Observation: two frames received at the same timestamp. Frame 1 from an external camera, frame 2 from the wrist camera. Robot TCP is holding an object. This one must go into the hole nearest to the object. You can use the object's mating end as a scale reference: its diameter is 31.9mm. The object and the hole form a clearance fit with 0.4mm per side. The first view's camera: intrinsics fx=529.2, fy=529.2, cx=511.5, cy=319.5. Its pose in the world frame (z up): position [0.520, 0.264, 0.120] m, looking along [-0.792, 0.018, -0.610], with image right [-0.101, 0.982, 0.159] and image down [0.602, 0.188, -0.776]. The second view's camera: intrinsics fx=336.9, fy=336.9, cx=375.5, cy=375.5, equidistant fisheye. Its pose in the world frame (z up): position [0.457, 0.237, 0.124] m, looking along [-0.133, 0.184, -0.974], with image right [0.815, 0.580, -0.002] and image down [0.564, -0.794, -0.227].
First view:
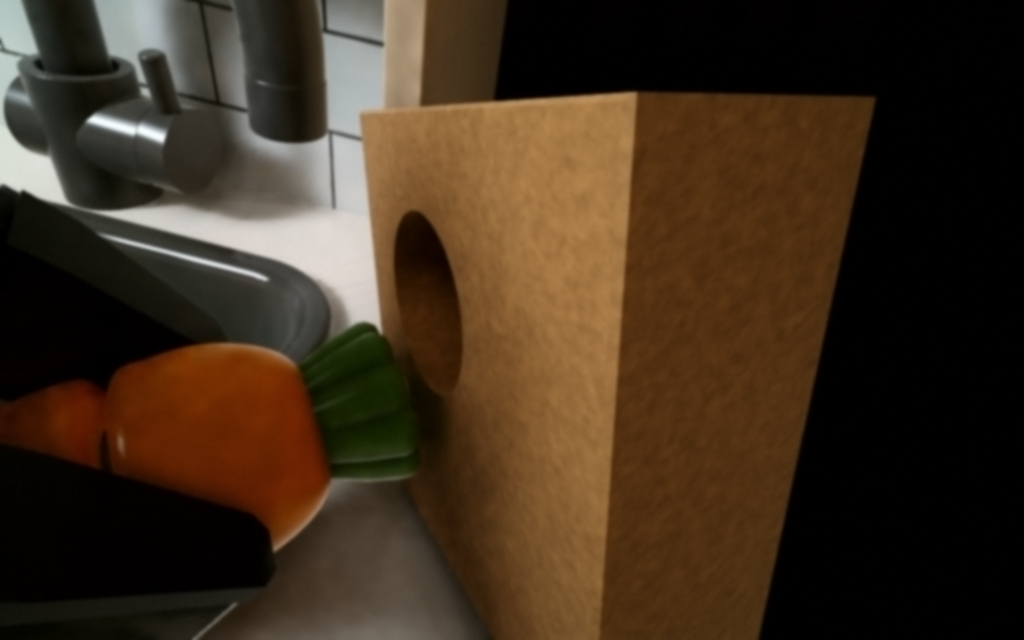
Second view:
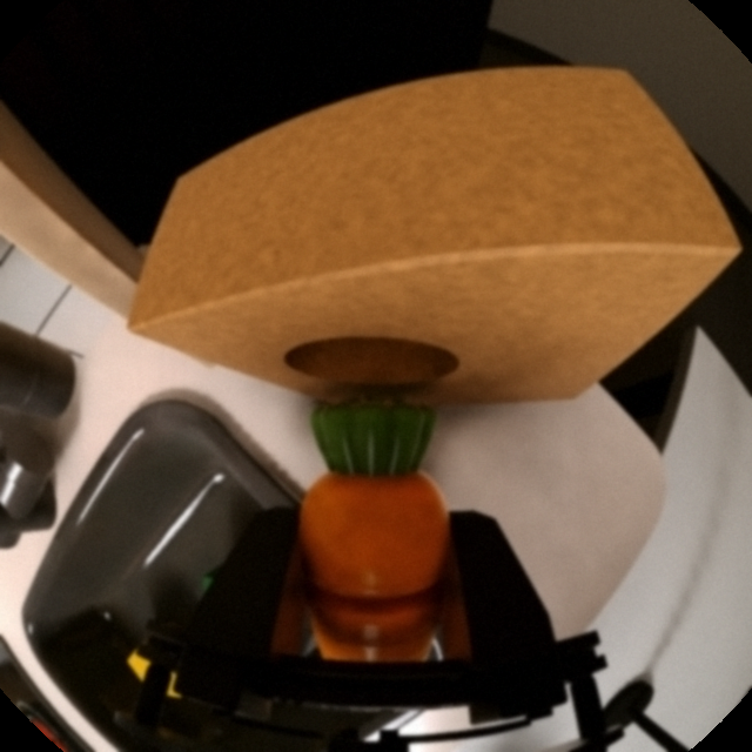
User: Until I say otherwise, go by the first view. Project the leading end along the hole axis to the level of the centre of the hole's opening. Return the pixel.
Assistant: (418, 388)
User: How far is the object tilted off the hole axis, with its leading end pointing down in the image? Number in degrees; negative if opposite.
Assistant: -4
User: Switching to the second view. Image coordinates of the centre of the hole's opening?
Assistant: (371, 366)
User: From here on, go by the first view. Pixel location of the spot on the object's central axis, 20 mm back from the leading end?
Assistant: (304, 425)
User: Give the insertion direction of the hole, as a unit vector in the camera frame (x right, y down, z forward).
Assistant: [0.87, -0.18, 0.46]
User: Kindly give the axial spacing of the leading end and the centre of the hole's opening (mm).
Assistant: 2
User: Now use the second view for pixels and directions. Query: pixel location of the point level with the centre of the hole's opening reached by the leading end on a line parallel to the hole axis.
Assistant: (373, 387)
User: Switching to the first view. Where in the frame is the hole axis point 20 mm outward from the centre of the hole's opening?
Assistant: (304, 326)
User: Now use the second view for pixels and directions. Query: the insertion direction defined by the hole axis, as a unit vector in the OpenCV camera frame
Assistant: [0.02, -0.97, 0.23]
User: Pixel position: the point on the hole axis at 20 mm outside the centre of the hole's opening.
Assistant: (368, 474)
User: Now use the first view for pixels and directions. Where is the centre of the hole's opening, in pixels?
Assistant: (423, 304)
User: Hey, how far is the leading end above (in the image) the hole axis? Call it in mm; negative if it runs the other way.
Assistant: -15
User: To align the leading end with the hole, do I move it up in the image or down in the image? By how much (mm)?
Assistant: 15 mm up
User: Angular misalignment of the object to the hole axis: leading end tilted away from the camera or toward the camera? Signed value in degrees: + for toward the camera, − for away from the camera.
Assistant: +2
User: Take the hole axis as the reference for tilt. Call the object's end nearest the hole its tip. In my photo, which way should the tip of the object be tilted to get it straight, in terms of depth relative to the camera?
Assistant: Away from the camera
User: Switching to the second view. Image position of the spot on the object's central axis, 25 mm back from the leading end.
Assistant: (374, 495)
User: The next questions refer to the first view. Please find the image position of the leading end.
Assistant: (408, 391)
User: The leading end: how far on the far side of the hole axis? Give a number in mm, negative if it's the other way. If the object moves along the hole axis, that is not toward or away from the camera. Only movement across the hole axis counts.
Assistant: +15
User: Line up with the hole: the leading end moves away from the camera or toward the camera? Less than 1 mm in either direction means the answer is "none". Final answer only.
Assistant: toward
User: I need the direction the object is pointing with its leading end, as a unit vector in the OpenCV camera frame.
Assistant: [0.87, -0.26, 0.43]
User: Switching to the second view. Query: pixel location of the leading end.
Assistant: (373, 395)
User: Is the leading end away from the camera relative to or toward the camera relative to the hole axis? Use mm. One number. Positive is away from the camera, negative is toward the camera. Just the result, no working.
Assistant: +21
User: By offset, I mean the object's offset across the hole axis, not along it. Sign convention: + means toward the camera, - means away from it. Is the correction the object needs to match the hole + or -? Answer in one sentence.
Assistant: The correction is +.
